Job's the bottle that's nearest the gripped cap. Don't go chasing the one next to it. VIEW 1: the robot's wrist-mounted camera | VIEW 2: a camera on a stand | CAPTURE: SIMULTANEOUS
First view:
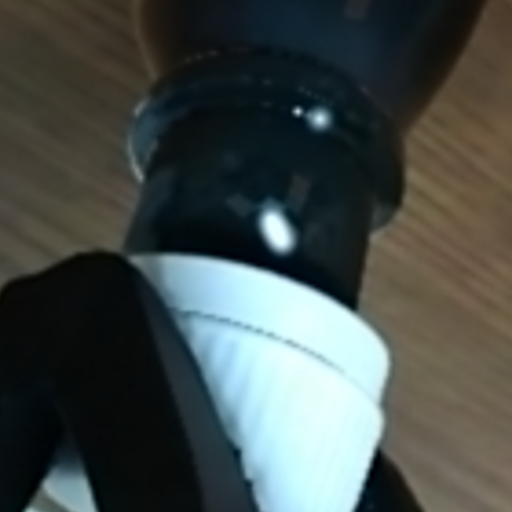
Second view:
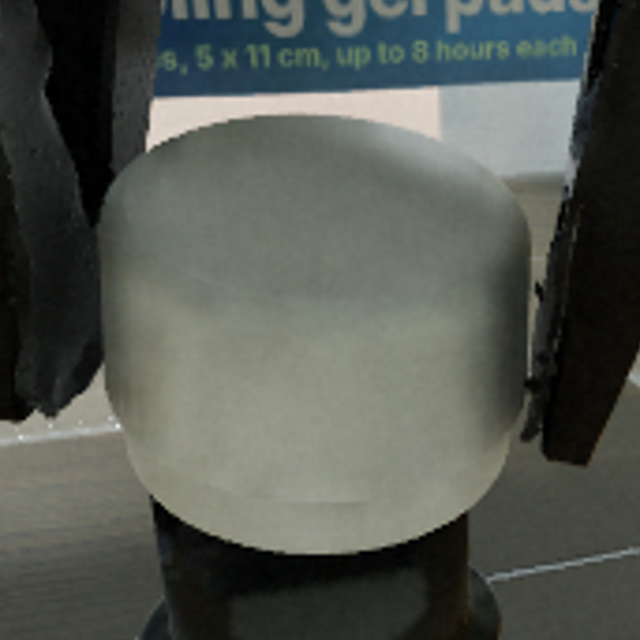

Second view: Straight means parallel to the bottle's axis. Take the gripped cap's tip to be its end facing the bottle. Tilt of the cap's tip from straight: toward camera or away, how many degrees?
Away, 10.1°

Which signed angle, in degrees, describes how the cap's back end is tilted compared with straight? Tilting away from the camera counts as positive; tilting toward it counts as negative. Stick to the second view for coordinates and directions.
-10.1°

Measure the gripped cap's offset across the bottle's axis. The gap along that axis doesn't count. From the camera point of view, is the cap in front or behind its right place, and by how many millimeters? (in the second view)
Behind, 1.2 mm

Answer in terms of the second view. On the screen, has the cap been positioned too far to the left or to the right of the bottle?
It has been positioned too far to the right.

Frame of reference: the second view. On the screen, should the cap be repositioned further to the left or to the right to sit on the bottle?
It should be repositioned further to the left.

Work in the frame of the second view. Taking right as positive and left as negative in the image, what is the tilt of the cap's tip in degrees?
-2.8°

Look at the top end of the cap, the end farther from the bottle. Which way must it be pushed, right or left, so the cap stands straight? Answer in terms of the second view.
Left

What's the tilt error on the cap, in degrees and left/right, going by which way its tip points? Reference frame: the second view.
2.8° left
